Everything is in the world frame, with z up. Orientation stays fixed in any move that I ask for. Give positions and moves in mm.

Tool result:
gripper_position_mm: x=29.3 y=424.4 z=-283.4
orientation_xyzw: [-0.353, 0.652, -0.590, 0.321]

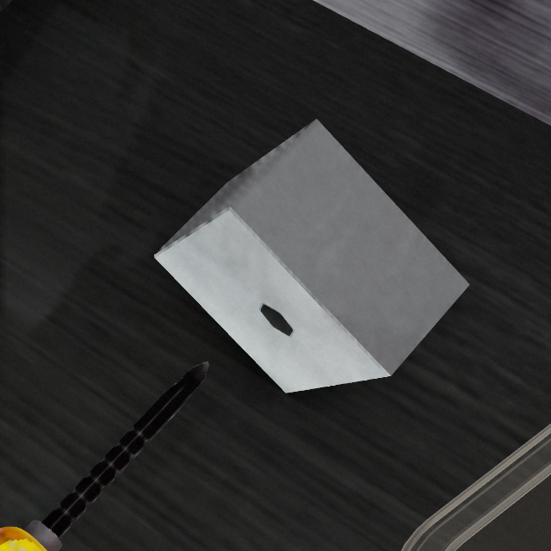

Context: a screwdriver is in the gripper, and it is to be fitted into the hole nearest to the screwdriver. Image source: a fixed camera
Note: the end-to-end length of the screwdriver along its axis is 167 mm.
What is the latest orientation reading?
[-0.353, 0.652, -0.590, 0.321]
